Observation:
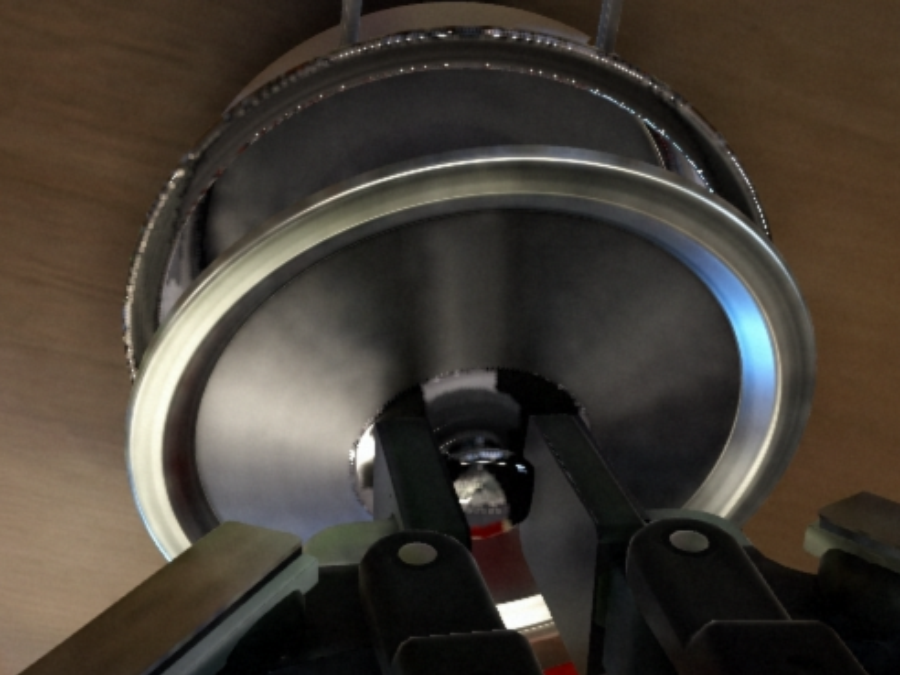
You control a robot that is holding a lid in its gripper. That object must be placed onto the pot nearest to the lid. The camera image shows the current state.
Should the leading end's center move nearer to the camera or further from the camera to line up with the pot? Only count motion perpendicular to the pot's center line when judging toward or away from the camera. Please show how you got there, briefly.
Leading end at (467, 441), pot at (446, 356)
Gap along the axis ≈ 16.3 mm
Pushed straight on, it lands at (459, 376)
Its miss has a component of 21.7 px further from the camera
Scale that way ≈ 5.27 px/mm
Offset = 21.7 / 5.27 = 4.1 mm
=> nearer
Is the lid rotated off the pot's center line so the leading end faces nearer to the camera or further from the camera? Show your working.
Leading end at (467, 441)
10 mm back along its center line: (477, 491)
If it were straight, that would be at (472, 486)
The difference has a component of 5.8 px further from the camera
At about 5.32 px/mm, that's 5.8 / 5.32 = 1.1 mm
Its back end leans asin(1.1 / 10) = 6° that way, so its leading end points nearer to the camera
=> nearer
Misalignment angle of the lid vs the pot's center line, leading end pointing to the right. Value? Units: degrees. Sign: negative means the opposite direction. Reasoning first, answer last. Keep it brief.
Leading end at (467, 441)
10 mm back along its center line: (477, 491)
If it were straight, that would be at (472, 486)
The difference has a component of 5.0 px to the right
At about 7.14 px/mm, that's 5.0 / 7.14 = 0.7 mm
Its back end leans asin(0.7 / 10) = 4° that way, so its leading end points to the left
=> -4
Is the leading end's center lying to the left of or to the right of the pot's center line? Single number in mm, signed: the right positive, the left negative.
1.6
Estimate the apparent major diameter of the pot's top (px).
660
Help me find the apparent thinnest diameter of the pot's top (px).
548
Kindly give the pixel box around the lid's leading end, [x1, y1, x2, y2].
[180, 192, 756, 616]
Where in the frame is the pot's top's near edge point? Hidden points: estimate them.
(407, 31)
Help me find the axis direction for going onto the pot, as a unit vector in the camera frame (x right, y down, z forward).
[0.00, -0.68, 0.73]
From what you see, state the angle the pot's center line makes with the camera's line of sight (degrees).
35
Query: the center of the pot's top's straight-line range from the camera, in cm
18.8 cm
